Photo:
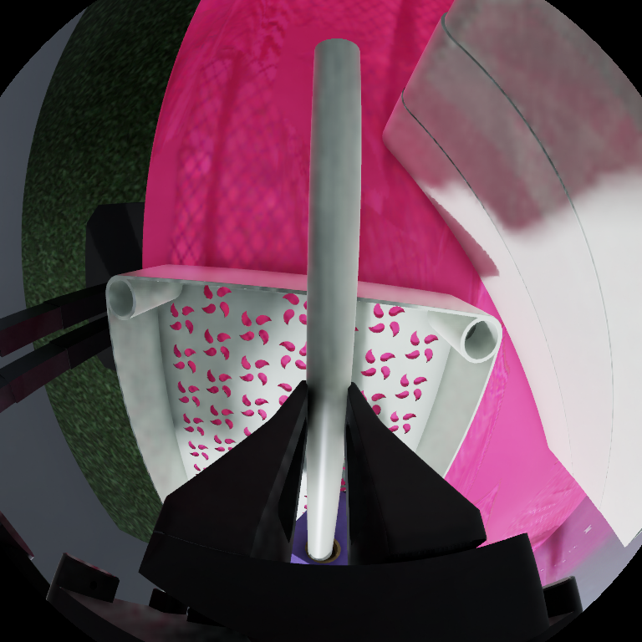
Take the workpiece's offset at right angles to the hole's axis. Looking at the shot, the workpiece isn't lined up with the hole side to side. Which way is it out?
Left
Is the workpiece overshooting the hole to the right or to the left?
left
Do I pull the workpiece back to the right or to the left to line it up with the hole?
right
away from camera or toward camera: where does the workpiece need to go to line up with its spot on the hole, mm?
away from camera, 3.3 mm
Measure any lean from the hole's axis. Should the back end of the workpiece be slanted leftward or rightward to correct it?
It should be slanted rightward.
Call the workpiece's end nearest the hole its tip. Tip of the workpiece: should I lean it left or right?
Left.
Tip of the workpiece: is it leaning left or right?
Right.
